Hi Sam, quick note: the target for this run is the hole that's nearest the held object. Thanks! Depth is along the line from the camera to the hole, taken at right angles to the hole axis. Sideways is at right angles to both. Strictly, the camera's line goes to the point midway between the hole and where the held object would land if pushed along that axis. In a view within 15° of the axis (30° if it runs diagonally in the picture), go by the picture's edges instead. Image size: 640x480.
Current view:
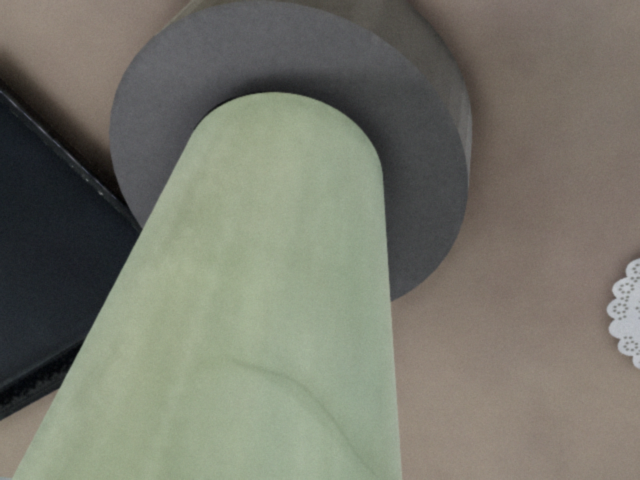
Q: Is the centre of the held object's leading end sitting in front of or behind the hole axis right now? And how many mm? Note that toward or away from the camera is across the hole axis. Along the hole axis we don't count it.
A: 10 mm in front
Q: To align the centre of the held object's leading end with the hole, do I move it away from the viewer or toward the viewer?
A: away
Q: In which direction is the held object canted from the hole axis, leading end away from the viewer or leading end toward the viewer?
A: toward
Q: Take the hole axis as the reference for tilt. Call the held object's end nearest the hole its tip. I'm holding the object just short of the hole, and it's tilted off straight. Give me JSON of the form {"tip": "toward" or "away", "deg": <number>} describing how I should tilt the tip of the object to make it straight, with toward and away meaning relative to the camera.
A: {"tip": "away", "deg": 4}
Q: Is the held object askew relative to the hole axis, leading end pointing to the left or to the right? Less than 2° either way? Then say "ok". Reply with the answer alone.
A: left
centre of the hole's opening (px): (281, 184)
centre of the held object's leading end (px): (284, 172)
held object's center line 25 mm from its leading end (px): (274, 223)
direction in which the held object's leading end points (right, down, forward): [0.09, -0.70, 0.71]
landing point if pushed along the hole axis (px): (289, 162)
